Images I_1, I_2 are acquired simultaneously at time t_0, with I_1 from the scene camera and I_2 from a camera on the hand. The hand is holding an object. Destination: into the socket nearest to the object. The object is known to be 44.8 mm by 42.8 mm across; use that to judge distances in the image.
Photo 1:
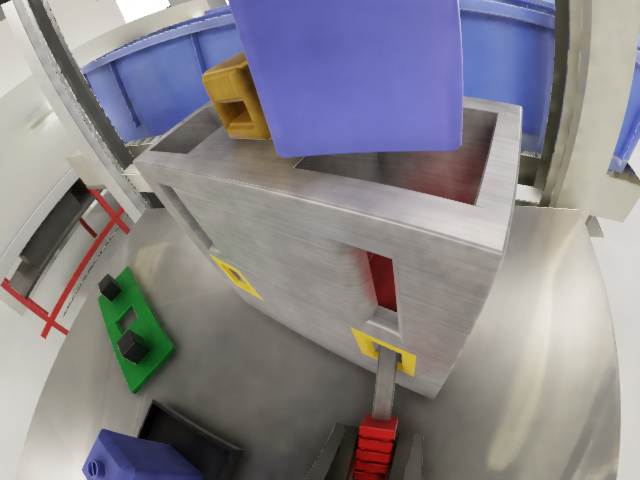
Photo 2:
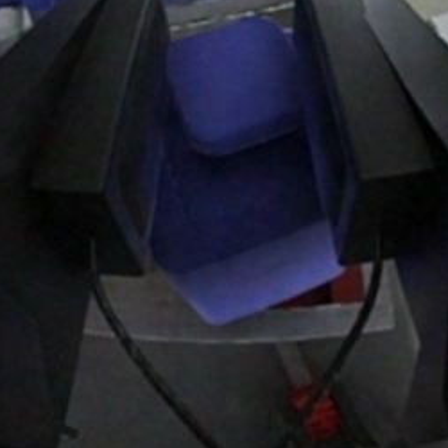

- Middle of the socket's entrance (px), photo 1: (405, 133)
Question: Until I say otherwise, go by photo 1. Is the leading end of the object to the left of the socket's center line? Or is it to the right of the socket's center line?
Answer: Left
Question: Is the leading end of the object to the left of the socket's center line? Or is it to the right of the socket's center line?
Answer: Left
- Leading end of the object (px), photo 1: (371, 118)
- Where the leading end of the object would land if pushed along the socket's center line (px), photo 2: (252, 244)
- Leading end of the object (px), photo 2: (252, 242)
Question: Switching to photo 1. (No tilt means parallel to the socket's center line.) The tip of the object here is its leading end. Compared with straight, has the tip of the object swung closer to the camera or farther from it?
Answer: closer
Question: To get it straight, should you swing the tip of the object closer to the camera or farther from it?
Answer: farther
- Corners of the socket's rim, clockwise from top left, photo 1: (293, 167), (366, 98), (497, 112), (474, 204)
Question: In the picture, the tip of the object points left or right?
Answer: left
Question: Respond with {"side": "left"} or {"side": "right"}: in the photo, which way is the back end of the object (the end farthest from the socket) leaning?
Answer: {"side": "right"}
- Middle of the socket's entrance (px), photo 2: (283, 241)
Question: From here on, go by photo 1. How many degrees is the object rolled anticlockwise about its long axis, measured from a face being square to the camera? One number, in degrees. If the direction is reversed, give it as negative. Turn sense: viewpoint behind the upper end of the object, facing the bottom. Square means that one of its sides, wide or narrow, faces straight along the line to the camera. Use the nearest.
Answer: -7.4
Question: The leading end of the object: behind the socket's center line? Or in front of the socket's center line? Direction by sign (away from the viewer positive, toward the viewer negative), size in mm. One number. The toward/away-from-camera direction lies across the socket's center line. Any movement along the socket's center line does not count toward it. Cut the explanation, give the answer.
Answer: +3.5
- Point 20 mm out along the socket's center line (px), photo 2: (284, 226)
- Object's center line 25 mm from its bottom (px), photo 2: (249, 214)
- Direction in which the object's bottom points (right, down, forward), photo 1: [0.21, 0.70, 0.68]
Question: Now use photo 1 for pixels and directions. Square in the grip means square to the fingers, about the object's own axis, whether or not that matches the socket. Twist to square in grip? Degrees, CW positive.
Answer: +19.5°
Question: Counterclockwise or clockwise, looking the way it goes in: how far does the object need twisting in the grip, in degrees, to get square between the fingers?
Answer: clockwise, 19.5 degrees
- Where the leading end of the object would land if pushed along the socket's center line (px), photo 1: (374, 131)
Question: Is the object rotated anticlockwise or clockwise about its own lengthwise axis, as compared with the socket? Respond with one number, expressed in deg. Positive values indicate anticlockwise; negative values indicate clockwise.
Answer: +21.2
